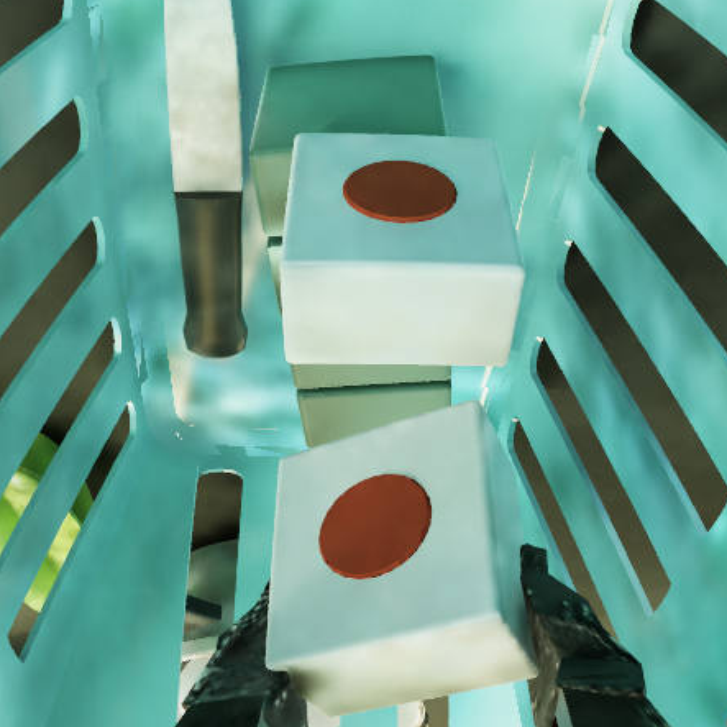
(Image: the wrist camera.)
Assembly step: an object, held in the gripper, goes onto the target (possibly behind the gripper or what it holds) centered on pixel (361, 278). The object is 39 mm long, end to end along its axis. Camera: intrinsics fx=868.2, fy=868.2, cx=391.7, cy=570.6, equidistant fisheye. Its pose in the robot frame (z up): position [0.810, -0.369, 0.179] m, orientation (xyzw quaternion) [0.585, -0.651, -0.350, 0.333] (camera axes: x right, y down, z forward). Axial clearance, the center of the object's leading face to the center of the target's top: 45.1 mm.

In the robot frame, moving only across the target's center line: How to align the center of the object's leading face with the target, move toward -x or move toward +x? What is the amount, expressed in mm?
+x, 3.9 mm
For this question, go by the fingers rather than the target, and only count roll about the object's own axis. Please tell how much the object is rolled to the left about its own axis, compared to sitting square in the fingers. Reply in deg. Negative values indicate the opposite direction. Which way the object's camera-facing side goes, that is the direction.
18.9
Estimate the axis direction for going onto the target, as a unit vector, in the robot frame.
[0.00, 0.00, -1.00]
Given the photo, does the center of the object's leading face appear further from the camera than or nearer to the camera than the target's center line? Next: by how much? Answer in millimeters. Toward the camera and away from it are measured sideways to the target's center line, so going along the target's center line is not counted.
Further, 3.4 mm
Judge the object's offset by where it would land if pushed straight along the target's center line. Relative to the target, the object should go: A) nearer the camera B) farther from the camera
A
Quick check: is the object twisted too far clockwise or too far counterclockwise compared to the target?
counterclockwise
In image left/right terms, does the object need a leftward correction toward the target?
Yes
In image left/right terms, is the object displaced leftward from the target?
No
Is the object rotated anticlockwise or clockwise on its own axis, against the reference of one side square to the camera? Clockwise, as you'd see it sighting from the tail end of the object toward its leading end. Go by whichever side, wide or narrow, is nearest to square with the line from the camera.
Anticlockwise
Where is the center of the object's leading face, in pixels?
[398, 462]
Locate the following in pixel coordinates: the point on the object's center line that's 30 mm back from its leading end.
[403, 619]
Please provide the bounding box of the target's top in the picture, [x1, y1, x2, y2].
[264, 234, 451, 322]
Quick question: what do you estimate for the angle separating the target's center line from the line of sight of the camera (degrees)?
38.4°
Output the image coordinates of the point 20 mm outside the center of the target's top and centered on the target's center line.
[361, 346]
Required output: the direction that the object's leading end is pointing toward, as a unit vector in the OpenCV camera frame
[-0.02, -0.84, 0.54]
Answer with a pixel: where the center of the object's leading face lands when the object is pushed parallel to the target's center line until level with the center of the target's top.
[392, 291]
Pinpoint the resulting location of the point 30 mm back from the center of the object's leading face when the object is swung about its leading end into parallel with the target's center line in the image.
[404, 620]
